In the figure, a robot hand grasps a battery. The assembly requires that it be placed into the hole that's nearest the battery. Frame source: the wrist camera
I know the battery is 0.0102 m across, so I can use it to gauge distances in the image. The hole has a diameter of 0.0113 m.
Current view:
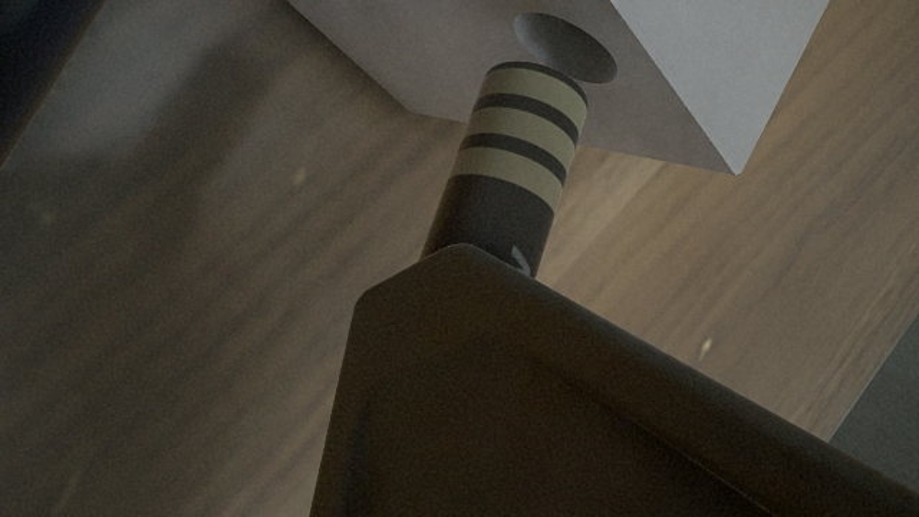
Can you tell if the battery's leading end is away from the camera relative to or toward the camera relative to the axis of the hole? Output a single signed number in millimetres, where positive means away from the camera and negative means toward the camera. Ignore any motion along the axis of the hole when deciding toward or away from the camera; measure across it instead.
-2.3
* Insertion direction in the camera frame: [0.48, -0.86, 0.15]
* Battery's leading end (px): [539, 81]
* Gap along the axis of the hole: 5.0 mm
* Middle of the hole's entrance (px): [564, 49]
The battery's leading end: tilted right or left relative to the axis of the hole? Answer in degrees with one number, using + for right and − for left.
-10
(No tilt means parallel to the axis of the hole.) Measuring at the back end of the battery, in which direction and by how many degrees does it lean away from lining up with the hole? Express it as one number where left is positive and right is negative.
-10°
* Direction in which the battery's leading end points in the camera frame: [0.31, -0.90, 0.30]
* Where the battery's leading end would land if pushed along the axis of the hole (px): [564, 37]
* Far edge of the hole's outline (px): [553, 69]
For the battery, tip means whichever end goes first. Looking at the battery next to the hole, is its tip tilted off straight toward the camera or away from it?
Its tip is tilted off away from the camera.
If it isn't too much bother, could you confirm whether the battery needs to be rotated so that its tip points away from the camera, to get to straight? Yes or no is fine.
No
